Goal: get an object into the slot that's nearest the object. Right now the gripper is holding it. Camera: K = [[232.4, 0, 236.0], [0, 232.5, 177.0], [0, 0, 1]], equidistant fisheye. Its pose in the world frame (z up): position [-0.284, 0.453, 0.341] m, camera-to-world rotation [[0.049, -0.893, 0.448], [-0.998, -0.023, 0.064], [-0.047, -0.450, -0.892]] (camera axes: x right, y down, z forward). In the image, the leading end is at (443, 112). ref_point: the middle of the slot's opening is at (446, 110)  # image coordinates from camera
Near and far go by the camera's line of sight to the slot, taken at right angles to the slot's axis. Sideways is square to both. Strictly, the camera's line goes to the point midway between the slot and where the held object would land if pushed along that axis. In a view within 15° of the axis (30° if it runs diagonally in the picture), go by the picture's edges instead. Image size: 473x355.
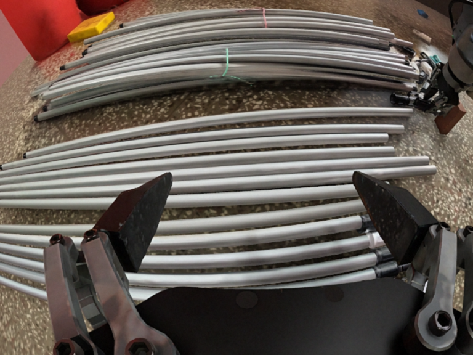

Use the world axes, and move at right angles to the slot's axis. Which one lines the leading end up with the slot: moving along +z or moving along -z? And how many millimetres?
Unclear from this view: somewhere between 2 mm -z and 11 mm +z. I'd look again from closer, or from another side.

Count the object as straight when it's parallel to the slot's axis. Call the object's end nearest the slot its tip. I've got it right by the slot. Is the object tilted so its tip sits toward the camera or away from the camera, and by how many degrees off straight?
Tip toward the camera, 11°

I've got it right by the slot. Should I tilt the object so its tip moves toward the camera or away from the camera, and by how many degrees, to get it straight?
Tip away from the camera, 11°

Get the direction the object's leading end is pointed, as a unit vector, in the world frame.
[-0.24, -0.97, 0.02]

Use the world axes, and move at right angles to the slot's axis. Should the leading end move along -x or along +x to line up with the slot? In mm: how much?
Unclear from this view: probably between 2 mm +x and 14 mm +x. I'd look again from closer, or from another side.

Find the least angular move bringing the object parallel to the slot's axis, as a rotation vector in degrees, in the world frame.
[1, 0, 14]

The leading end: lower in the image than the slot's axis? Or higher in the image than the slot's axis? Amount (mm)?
Can't tell exactly from this view: somewhere between 2 mm higher and 9 mm lower. I'd look again from closer, or from another side.

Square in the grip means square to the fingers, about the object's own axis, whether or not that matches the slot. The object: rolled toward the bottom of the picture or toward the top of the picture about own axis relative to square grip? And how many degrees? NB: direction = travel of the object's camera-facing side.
Unclear from this view: somewhere between 8° up and 23° down. A closer look or another angle would help.

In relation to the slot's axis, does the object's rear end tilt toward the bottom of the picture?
no

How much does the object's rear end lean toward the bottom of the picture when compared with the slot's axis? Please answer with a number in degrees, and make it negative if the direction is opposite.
-8

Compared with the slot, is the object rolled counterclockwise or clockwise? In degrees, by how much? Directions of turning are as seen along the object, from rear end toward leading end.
Hard to tell from this view: probably between 22° clockwise and 9° counterclockwise. A closer look or another angle would help.

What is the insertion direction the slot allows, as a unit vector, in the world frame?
[0.00, -1.00, 0.00]

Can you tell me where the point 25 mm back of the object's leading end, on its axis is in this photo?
(435, 109)

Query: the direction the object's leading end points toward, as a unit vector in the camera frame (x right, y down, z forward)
[0.96, 0.23, -0.19]

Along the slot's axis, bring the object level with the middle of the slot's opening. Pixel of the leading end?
(446, 113)
